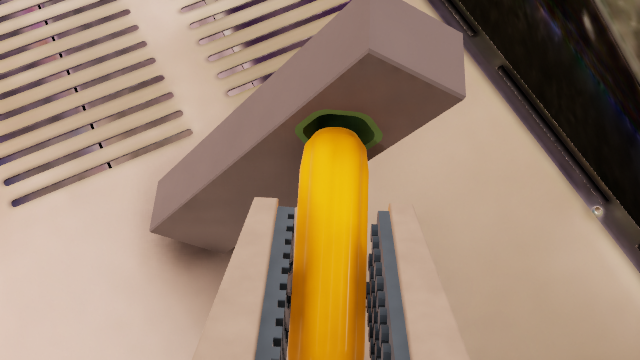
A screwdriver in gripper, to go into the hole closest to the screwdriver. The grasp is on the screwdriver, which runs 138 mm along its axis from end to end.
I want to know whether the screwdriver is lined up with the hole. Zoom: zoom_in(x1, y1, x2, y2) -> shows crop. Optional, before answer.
zoom_in(150, 50, 460, 360)
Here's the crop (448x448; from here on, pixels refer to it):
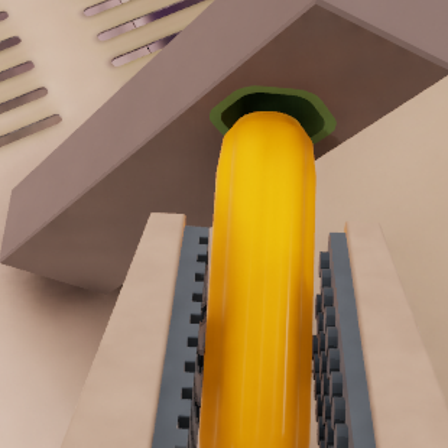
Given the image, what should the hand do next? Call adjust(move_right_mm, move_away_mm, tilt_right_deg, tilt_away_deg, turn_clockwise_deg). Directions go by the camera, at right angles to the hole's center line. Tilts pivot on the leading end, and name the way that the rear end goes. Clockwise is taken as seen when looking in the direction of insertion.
adjust(0.5, -0.2, 0, -4, 0)
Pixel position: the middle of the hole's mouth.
x=272, y=120
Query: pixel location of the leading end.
x=268, y=123
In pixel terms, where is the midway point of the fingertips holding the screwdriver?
x=261, y=302
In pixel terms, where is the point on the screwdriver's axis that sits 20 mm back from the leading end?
x=262, y=257
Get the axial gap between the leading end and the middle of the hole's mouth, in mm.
0
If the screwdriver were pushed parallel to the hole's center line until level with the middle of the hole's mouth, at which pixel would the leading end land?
x=268, y=121
